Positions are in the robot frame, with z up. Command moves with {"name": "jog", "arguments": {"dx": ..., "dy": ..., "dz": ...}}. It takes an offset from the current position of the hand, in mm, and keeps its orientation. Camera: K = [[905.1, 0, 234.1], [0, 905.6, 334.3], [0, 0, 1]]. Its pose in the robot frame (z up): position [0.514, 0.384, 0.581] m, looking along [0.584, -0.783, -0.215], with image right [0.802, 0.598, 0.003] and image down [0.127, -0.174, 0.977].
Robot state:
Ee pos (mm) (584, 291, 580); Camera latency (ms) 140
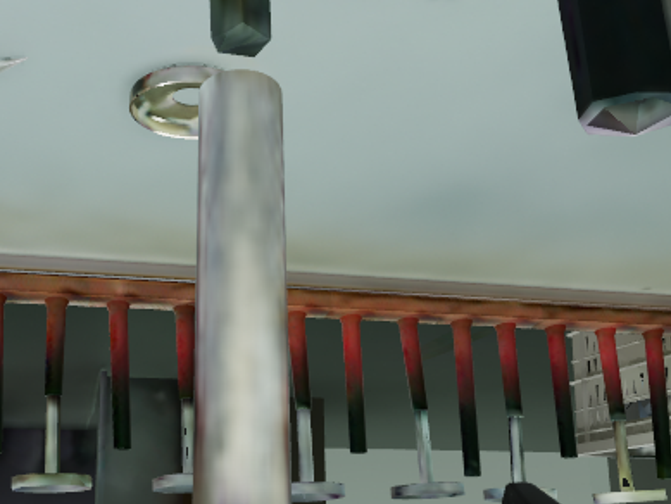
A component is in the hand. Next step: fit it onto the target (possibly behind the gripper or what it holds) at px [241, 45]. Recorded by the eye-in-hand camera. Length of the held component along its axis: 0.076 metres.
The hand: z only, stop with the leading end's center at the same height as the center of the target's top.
{"name": "jog", "arguments": {"dx": 0, "dy": 0, "dz": -7}}
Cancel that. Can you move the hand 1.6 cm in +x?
{"name": "jog", "arguments": {"dx": 16, "dy": 0, "dz": 0}}
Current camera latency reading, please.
140 ms
